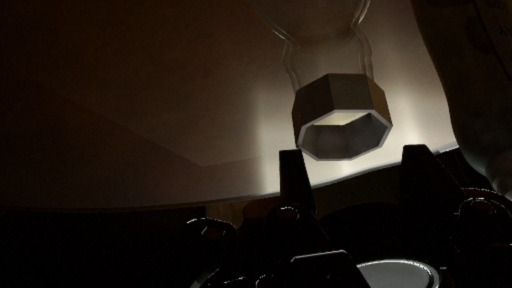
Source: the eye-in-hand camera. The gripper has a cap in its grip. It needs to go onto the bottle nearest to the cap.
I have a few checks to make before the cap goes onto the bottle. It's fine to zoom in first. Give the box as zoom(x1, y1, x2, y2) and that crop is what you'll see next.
zoom(210, 8, 490, 288)
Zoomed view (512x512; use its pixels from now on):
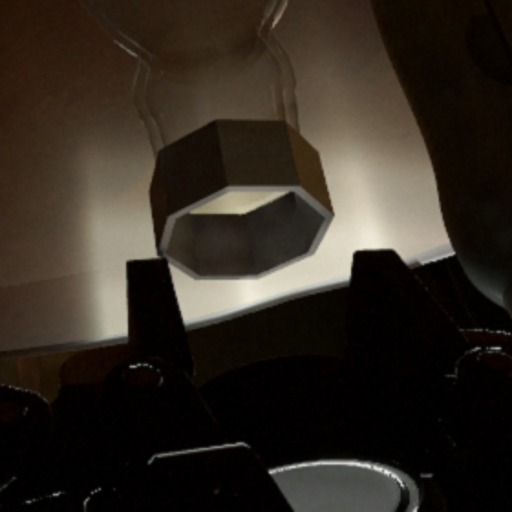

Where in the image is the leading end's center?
(280, 415)

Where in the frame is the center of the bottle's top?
(244, 236)

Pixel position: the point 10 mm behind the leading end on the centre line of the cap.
(292, 472)

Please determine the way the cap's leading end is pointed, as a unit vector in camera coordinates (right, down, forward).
[-0.06, -0.75, 0.66]

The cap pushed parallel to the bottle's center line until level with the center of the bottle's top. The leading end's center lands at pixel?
(249, 257)

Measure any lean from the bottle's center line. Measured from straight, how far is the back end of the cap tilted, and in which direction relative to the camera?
8°, toward the camera

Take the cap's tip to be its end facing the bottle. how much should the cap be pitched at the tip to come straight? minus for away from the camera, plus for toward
+8°

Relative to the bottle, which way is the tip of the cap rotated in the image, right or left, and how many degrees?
Left, 2 degrees

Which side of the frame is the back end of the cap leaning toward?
Right

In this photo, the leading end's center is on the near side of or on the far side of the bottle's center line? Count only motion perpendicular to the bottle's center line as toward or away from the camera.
far side

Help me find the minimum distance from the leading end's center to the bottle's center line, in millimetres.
7.3 mm
